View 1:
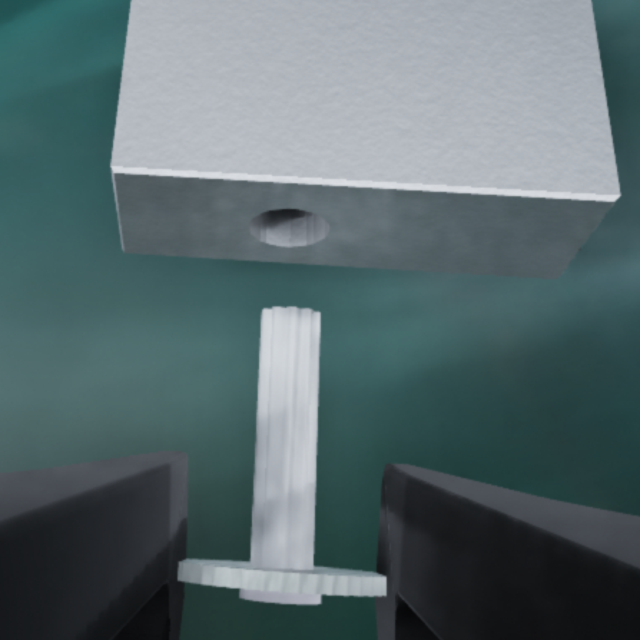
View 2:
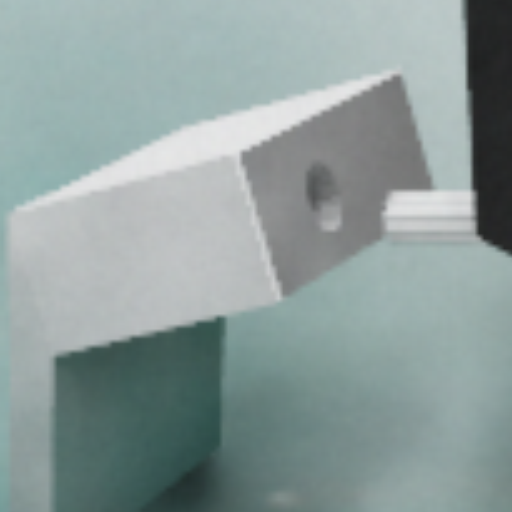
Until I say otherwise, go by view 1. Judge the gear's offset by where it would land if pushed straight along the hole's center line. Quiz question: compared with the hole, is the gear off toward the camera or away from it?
Away from it
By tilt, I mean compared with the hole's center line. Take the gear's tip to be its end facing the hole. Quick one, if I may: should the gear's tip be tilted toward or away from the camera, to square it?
Away
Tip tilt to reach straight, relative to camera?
11.9° away from the camera.
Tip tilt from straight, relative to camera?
11.9° toward the camera.
